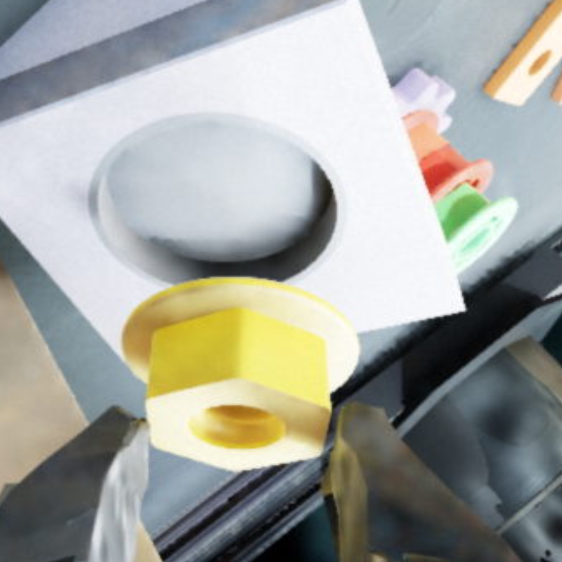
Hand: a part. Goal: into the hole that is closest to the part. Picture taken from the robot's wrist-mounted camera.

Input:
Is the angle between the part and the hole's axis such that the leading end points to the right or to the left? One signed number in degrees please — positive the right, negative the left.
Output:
-1
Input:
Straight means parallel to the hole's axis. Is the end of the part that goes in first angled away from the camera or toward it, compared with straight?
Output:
toward
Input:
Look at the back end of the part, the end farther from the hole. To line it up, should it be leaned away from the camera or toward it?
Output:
Toward it
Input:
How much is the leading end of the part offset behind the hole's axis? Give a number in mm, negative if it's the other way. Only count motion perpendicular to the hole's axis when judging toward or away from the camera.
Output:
+4
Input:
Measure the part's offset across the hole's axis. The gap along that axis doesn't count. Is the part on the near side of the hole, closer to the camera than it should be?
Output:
No
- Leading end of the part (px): (238, 344)
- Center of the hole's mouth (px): (216, 215)
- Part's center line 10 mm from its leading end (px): (237, 409)
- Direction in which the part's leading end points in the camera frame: [0.07, -0.67, 0.74]
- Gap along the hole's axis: 22 mm
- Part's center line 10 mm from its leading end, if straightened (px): (236, 407)
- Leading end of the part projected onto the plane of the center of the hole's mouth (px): (242, 234)
